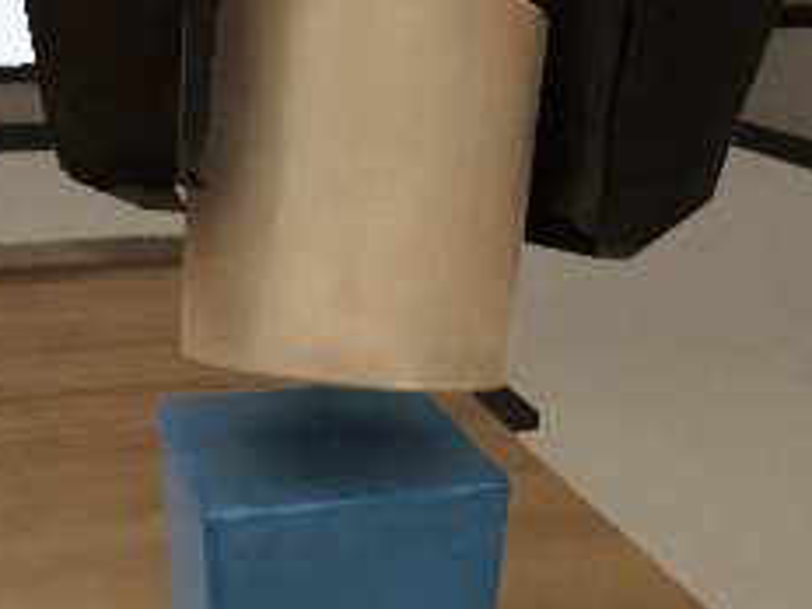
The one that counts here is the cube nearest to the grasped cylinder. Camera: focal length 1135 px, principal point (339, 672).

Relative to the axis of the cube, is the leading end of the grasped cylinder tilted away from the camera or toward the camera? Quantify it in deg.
toward, 14 degrees

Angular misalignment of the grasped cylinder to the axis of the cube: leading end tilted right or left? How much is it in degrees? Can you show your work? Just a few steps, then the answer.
Leading end at (343, 371)
20 mm back along its center line: (362, 128)
If it were straight, that would be at (350, 129)
The difference has a component of 13.2 px right
At about 12.08 px/mm, that's 13.2 / 12.08 = 1.1 mm
Its rear end leans asin(1.1 / 20) = 3° that way, so its leading end points left
Final answer: left, 3 degrees

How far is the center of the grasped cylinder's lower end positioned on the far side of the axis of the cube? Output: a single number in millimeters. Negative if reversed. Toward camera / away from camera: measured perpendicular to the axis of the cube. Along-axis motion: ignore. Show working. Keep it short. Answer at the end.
Leading end at (343, 371), cube at (323, 435)
Gap along the axis ≈ 7.7 mm
Pushed straight on, it lands at (341, 450)
Its miss has a component of 14.0 px toward the camera
Scale that way ≈ 4.12 px/mm
Offset = 14.0 / 4.12 = 3.4 mm
Final answer: -3.4
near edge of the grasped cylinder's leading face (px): (347, 388)
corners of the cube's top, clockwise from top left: (151, 396), (415, 375), (520, 481), (202, 514)
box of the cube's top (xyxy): [151, 375, 520, 514]
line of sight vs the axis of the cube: 68 degrees
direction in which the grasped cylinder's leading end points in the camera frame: [-0.08, 0.94, 0.34]
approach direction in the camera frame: [-0.02, 0.83, 0.56]
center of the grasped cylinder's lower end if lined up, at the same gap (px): (324, 358)
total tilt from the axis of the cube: 14 degrees
